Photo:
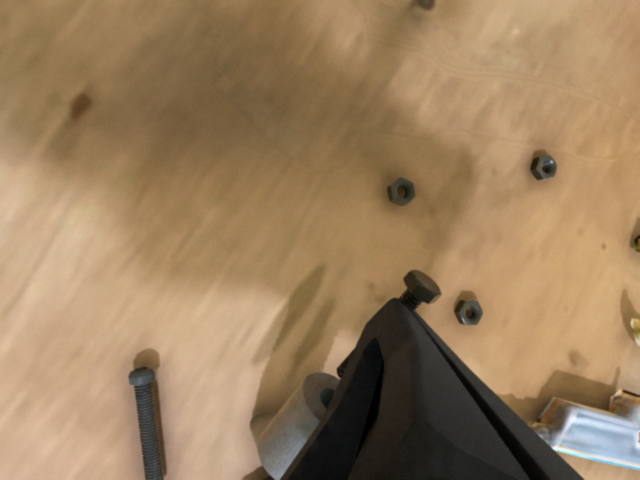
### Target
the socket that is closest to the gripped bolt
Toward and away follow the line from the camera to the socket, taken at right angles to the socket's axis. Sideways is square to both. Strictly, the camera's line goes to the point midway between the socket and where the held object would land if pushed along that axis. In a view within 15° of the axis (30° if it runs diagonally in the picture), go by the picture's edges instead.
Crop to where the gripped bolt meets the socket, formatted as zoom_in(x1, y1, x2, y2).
zoom_in(290, 340, 390, 440)
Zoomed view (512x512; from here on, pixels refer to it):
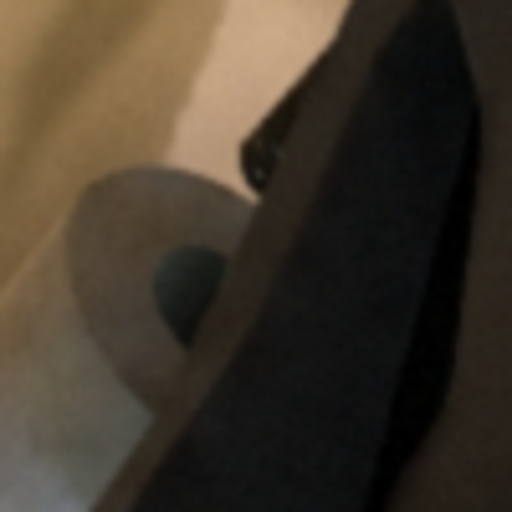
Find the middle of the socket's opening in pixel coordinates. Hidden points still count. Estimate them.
(218, 310)
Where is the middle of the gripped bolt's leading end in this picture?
(273, 179)
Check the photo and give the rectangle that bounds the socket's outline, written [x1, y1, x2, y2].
[153, 245, 282, 378]
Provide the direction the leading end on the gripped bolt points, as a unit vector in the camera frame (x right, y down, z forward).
[-0.55, 0.75, 0.38]
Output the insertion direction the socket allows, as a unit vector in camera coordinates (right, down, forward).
[-0.51, 0.75, 0.42]
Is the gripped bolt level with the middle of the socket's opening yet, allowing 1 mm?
No
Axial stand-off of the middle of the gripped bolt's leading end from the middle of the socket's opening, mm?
5.0 mm
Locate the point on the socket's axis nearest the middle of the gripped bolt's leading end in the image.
(263, 258)
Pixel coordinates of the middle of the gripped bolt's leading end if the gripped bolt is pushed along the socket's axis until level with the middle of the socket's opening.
(230, 230)
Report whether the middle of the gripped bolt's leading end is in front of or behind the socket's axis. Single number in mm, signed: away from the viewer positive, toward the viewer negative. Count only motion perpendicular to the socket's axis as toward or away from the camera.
6.3
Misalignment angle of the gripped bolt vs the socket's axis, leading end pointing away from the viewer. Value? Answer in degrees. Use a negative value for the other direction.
-3
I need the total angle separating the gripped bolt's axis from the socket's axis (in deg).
3
